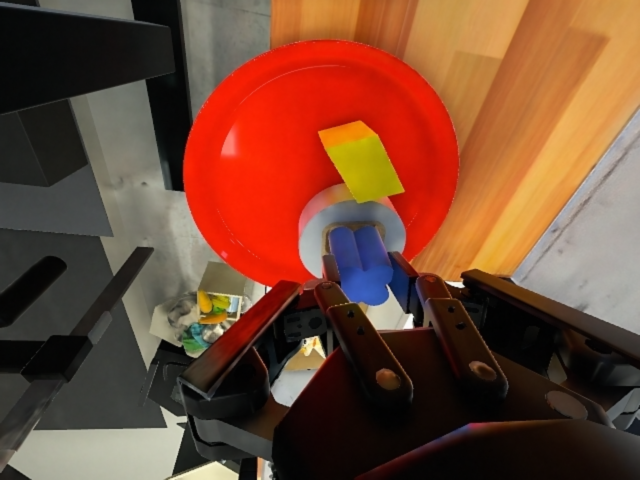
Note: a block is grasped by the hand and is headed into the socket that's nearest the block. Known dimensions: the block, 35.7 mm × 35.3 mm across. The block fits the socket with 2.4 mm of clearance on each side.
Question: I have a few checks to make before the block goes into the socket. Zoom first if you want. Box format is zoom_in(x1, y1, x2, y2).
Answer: zoom_in(280, 190, 390, 300)
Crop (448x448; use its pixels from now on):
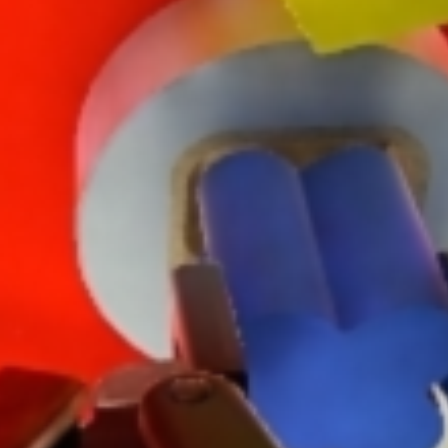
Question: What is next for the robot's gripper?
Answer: Shift the block 3.7 mm away from the camera. Then push it straight in.
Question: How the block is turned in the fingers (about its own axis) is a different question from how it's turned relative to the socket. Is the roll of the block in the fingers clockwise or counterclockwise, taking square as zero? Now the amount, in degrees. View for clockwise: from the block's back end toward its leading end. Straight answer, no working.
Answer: clockwise, 2°
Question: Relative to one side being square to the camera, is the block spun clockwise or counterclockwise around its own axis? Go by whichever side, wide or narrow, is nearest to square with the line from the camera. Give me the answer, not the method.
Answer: clockwise
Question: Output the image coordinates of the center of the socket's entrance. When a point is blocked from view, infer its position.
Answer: x=295, y=234
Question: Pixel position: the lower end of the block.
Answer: x=295, y=230
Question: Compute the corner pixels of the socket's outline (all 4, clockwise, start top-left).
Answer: x=187, y=143, x=421, y=137, x=389, y=314, x=181, y=321
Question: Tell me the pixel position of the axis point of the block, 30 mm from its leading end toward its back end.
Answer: x=326, y=351
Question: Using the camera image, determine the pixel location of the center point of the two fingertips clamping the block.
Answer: x=325, y=309
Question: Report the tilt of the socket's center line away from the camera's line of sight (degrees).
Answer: 39°
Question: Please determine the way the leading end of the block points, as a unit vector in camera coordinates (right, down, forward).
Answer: [-0.06, -0.61, 0.79]
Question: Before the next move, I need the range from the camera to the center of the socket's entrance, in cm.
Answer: 20.2 cm
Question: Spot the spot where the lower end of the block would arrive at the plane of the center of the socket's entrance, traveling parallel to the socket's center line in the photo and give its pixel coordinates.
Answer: x=292, y=218
